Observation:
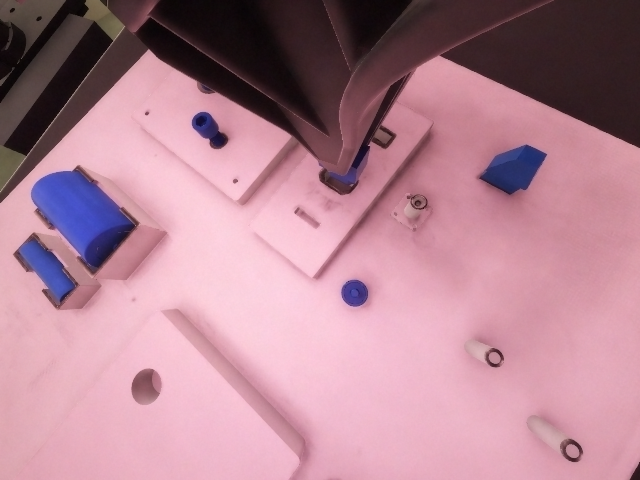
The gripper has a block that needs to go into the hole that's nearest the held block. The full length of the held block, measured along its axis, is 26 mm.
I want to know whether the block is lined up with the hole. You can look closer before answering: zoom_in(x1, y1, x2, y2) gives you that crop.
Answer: zoom_in(290, 140, 390, 240)
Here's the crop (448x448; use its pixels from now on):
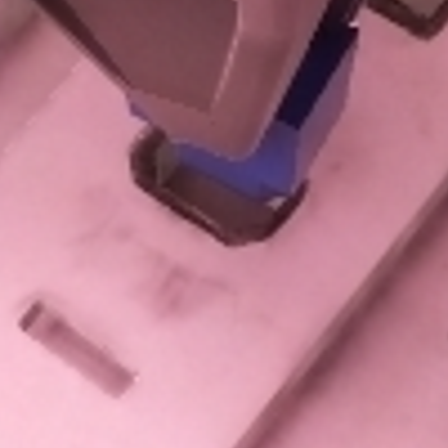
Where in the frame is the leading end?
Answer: (236, 153)
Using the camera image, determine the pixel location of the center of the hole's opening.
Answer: (214, 178)
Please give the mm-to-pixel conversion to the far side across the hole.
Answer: 7.1
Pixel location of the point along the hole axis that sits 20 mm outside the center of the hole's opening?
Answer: (205, 96)
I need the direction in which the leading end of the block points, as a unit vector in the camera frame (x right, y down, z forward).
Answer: [0.10, 0.17, 0.98]
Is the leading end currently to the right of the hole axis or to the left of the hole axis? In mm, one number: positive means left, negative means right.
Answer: -3.0
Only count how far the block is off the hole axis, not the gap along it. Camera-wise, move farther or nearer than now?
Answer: Farther
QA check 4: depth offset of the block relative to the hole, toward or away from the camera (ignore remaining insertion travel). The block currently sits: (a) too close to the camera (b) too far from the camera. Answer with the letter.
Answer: a
